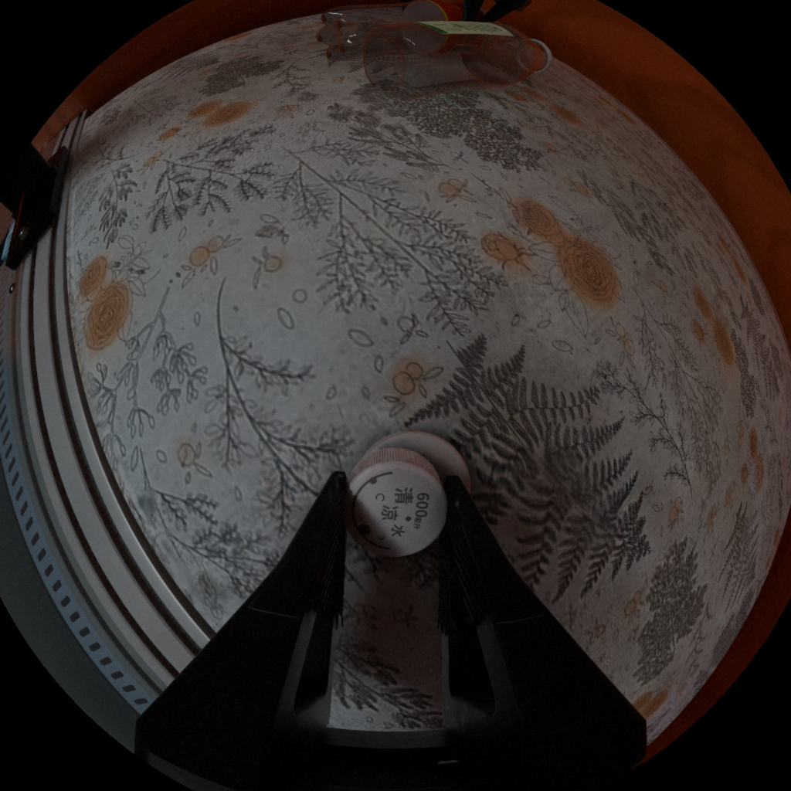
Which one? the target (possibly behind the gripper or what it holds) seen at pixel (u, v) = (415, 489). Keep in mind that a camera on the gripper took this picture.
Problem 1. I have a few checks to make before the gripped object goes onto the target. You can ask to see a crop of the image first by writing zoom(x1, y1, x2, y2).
zoom(200, 310, 510, 620)
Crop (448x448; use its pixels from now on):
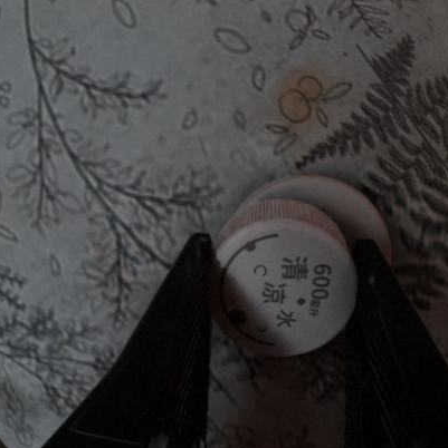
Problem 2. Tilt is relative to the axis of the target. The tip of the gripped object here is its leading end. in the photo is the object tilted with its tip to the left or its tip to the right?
right
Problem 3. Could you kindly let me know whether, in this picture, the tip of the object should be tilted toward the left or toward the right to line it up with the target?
The tip should be tilted toward the left.
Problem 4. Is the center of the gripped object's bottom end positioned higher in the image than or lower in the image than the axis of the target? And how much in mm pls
0 mm
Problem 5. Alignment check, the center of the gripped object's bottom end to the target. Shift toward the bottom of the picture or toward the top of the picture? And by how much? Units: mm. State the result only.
0 mm
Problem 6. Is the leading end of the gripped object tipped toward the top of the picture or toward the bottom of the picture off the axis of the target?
Up
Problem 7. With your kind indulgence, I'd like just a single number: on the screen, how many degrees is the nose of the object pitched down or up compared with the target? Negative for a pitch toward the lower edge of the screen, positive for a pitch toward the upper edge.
+11°
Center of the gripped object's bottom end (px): (280, 265)
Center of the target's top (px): (311, 260)
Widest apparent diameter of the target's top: 170 px
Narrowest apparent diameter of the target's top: 163 px
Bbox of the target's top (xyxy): [225, 175, 392, 340]
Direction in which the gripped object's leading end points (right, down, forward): [-0.02, -0.02, 1.00]
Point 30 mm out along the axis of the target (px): (341, 286)
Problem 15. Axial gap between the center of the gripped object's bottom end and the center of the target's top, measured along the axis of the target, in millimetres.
Unclear from nearly end-on: probably 2 to 13 mm. A look from the side would settle it.
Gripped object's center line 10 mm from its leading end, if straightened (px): (285, 273)
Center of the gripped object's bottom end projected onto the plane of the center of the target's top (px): (278, 262)
